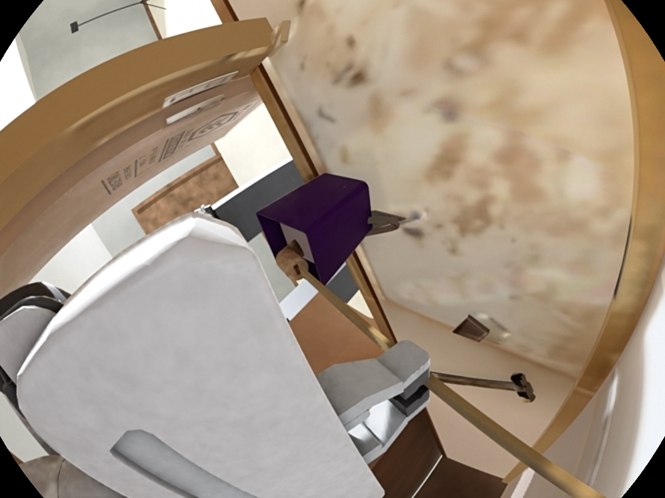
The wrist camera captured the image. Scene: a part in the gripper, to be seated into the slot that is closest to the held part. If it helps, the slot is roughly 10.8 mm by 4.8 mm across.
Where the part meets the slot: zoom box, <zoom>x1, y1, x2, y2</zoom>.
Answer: <zoom>250, 210, 350, 310</zoom>
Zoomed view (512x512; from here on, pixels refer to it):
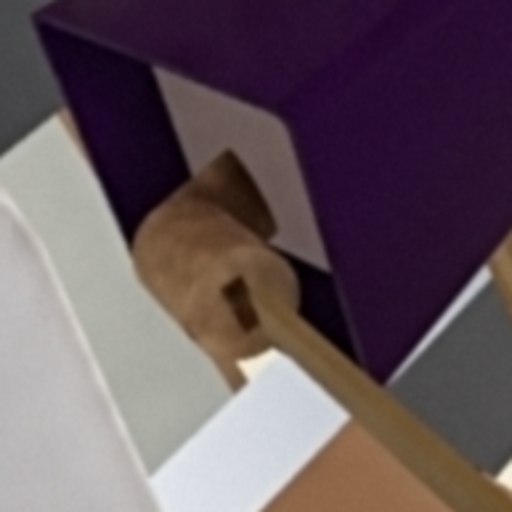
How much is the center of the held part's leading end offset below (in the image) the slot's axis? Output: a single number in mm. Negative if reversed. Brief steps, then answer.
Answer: Leading end at (264, 310), slot at (243, 304)
Gap along the axis ≈ 12.0 mm
Pushed straight in, it lands at (241, 289)
Its miss has a component of 15.0 px toward the top of the picture
Scale that way ≈ 5.09 px/mm
Offset = 15.0 / 5.09 = 2.9 mm
Final answer: -2.9
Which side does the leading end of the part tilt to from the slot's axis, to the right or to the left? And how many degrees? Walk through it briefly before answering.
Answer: Leading end at (264, 310)
50 mm back along its center line: (391, 425)
If it were straight, that would be at (391, 421)
The difference has a component of 0.4 px to the right
At about 6.34 px/mm, that's 0.4 / 6.34 = 0.1 mm
Its back end leans asin(0.1 / 50) = 0° that way
Final answer: 0°
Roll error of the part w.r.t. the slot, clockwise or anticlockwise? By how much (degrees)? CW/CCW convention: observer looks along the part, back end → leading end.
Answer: Clockwise, 8°
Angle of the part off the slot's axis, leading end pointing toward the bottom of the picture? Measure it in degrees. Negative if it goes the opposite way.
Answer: -1
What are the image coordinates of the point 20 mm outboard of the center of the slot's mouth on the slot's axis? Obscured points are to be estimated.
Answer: (284, 341)
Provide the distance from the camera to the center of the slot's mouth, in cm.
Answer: 24.9 cm
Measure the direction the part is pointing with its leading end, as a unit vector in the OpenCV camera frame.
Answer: [-0.47, -0.26, 0.84]
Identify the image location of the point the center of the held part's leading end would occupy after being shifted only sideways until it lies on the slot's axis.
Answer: (266, 326)
